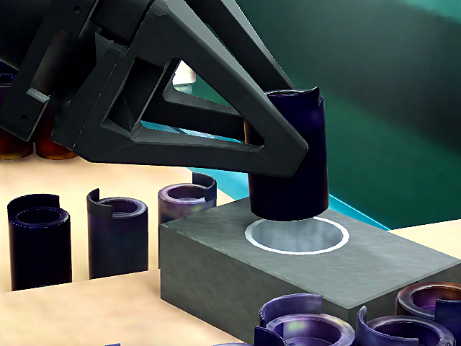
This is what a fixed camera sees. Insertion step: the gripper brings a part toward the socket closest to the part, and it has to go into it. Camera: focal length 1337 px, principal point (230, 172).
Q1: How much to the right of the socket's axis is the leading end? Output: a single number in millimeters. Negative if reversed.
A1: -3.1
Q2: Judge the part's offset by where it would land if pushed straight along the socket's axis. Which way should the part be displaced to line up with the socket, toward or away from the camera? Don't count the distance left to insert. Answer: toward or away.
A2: toward
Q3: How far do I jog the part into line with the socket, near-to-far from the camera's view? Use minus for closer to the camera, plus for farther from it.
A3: -2.8 mm
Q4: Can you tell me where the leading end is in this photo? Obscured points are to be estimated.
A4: (289, 207)
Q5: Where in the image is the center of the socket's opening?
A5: (297, 234)
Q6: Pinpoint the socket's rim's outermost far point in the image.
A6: (297, 216)
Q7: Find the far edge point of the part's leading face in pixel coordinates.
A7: (290, 192)
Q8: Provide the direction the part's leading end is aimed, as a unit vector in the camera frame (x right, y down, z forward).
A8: [0.07, 0.94, 0.35]
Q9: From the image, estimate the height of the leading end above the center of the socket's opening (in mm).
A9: 9.9
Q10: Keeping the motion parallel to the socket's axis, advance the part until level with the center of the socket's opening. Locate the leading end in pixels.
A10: (289, 231)
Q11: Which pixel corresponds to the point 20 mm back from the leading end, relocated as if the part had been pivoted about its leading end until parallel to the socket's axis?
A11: (291, 157)
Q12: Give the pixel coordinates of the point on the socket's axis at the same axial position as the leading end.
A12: (297, 209)
